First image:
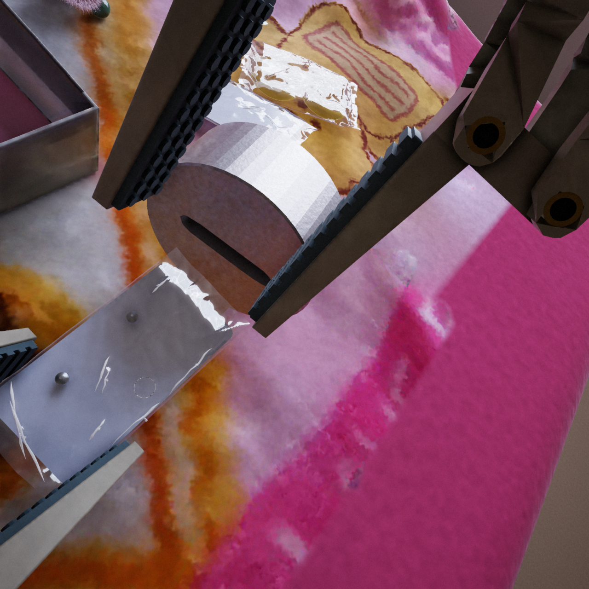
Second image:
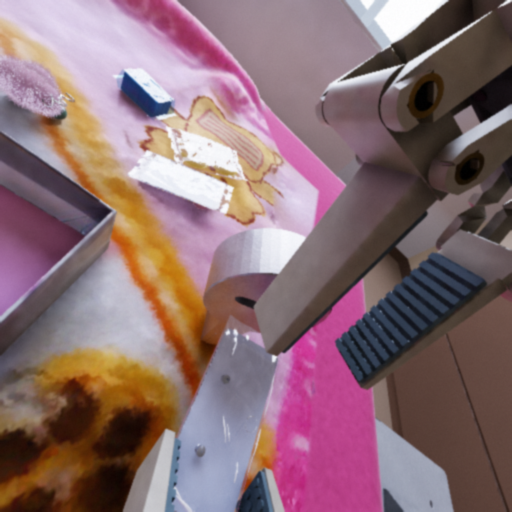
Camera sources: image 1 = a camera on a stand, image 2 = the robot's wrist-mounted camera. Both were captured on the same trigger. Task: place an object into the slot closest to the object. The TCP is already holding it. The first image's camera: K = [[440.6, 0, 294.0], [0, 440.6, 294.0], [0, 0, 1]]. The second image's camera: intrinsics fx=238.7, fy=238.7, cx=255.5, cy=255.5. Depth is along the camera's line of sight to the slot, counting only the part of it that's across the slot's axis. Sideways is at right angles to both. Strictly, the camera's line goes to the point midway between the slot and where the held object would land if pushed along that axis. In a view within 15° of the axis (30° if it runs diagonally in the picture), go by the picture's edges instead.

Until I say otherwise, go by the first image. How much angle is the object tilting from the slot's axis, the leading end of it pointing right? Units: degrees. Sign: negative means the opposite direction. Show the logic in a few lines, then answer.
Leading end at (213, 285)
50 mm back along its center line: (95, 384)
If it were straight, that would be at (118, 399)
The difference has a component of 27.9 px left
At about 3.37 px/mm, that's 27.9 / 3.37 = 8.3 mm
Its tail end leans asin(8.3 / 50) = 10° that way, so its leading end points right
=> 10

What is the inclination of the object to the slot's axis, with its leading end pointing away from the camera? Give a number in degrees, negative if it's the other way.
-13

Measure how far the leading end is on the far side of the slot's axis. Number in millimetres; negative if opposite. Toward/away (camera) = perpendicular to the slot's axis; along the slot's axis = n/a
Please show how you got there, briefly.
The first image: leading end at (213, 285), slot at (226, 251)
The second image: leading end at (258, 331), slot at (266, 310)
Let g be the gap along the axis, d the offset away from the first image's camera, and s the offset to the right in the first image
s ≈ 4.1 mm
In the first image it looks 12.2 mm out along the axis: 0.82 g + 0.57 d - 0.01 s = 12.2
In the second image it looks -3.9 mm across the axis (right is positive): -0.68 d + 0.74 s = -3.9
Solving: g = 7.8 mm, d = 10.2 mm
=> 10.2
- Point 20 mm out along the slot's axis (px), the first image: (192, 290)
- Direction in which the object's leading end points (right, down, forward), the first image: [0.67, -0.63, 0.40]
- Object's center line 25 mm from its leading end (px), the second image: (240, 379)
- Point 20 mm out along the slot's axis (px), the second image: (264, 348)
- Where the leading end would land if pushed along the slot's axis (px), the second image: (259, 317)
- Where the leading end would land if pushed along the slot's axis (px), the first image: (225, 271)
